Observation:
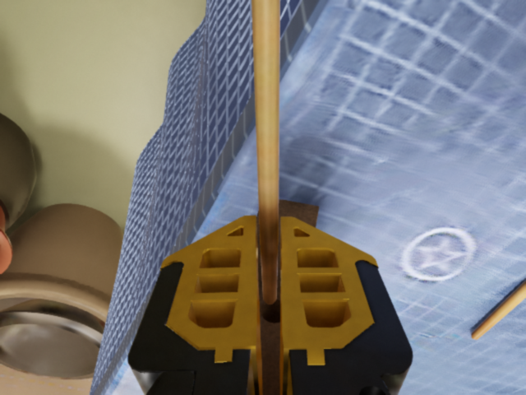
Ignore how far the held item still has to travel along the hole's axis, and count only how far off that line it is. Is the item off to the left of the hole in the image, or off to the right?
It's off to the left.

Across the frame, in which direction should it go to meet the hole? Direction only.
right

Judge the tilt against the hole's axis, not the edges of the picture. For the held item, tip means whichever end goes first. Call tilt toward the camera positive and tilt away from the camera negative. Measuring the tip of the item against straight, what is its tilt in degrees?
+9°

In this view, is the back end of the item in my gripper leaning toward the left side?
Yes

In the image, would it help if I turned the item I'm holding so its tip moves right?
No
